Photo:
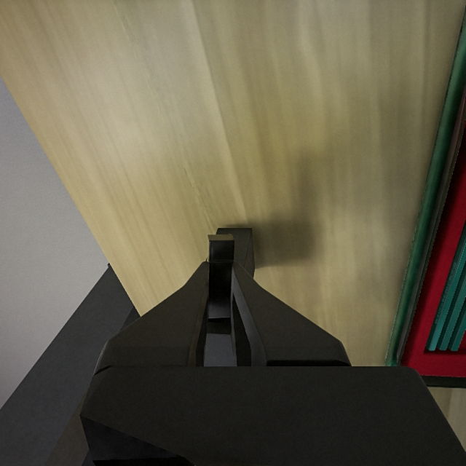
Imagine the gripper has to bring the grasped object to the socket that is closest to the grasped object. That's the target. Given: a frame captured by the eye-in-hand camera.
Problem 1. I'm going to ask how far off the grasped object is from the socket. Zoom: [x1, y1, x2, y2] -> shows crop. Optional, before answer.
[150, 230, 270, 350]
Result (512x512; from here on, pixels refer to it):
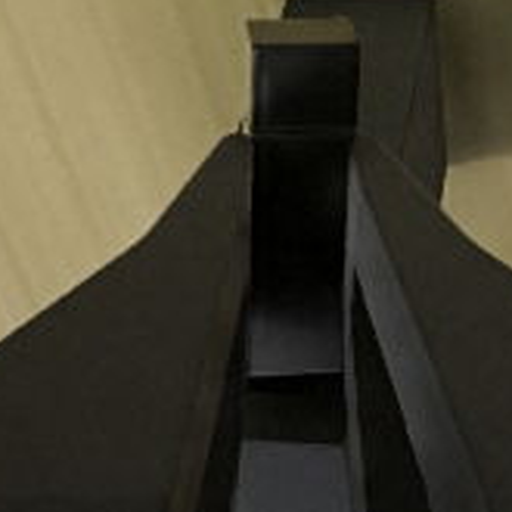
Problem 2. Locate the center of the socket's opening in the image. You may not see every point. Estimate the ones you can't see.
(256, 362)
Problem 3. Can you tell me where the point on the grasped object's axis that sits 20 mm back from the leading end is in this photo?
(297, 193)
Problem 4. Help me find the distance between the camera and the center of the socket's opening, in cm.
16.4 cm
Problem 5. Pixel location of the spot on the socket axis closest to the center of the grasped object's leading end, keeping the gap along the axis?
(252, 339)
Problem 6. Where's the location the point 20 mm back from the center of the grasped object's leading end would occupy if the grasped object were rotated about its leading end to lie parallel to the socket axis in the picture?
(270, 216)
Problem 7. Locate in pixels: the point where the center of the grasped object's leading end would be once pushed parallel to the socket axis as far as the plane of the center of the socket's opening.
(296, 379)
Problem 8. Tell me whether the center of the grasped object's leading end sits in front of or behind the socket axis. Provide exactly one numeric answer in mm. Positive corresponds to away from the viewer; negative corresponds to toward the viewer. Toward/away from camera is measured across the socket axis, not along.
-3.7
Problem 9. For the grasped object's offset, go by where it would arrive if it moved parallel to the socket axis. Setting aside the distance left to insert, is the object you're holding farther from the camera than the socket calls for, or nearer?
Nearer
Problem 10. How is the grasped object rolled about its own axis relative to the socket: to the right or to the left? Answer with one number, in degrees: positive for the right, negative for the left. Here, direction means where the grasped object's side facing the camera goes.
18
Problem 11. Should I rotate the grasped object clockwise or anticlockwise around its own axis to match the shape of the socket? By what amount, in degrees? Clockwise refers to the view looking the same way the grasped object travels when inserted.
18° clockwise
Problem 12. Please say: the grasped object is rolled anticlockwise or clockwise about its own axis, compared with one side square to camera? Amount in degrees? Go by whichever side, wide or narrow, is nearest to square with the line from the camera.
7° anticlockwise
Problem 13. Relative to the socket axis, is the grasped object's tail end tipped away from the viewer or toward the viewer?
Away
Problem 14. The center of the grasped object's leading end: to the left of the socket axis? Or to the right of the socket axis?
Right
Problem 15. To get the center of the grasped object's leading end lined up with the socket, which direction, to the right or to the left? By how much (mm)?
4.1 mm left
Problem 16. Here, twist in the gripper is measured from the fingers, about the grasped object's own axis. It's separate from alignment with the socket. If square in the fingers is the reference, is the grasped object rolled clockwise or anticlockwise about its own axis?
Anticlockwise
